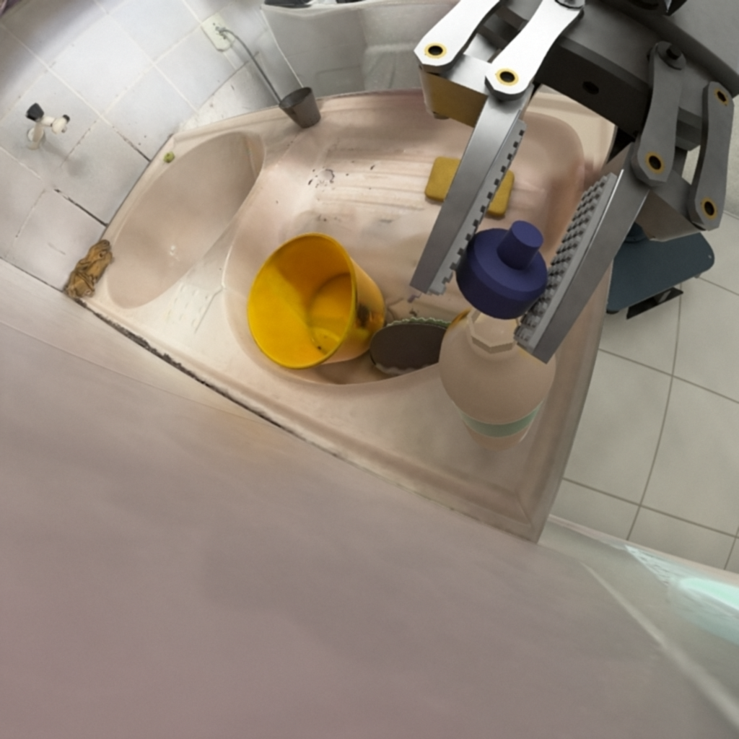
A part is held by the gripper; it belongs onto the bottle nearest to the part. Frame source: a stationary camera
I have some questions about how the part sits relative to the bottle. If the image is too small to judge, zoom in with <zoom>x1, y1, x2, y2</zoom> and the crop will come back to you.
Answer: <zoom>420, 230, 590, 400</zoom>
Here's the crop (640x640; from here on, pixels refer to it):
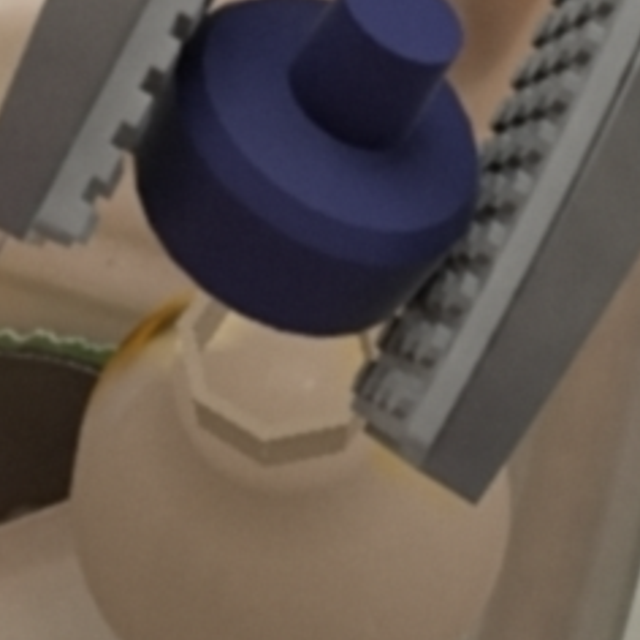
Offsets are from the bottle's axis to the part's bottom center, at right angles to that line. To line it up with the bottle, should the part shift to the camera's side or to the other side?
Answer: the camera's side
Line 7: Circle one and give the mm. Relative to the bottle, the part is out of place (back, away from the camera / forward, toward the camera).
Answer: Back, away from the camera, 2.3 mm
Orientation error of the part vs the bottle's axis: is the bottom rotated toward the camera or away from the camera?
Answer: toward
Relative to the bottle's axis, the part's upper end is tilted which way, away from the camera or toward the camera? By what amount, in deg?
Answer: away, 6.5°
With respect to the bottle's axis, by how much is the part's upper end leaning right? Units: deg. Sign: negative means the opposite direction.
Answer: 25.3
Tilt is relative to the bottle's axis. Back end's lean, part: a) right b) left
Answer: a
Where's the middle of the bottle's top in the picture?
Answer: [281, 338]
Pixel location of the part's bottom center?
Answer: [283, 199]
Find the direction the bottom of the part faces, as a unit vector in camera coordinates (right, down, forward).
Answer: [-0.10, 0.38, 0.92]
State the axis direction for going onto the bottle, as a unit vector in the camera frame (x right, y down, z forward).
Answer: [0.34, 0.30, 0.89]
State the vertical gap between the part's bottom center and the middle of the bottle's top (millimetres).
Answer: 20.3 mm
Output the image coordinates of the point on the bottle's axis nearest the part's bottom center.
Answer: [273, 226]
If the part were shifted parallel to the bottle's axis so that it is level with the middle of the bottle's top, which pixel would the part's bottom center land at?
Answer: [290, 315]
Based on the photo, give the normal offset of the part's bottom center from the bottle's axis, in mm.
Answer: 2.5 mm
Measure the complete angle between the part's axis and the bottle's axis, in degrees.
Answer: 26.0°
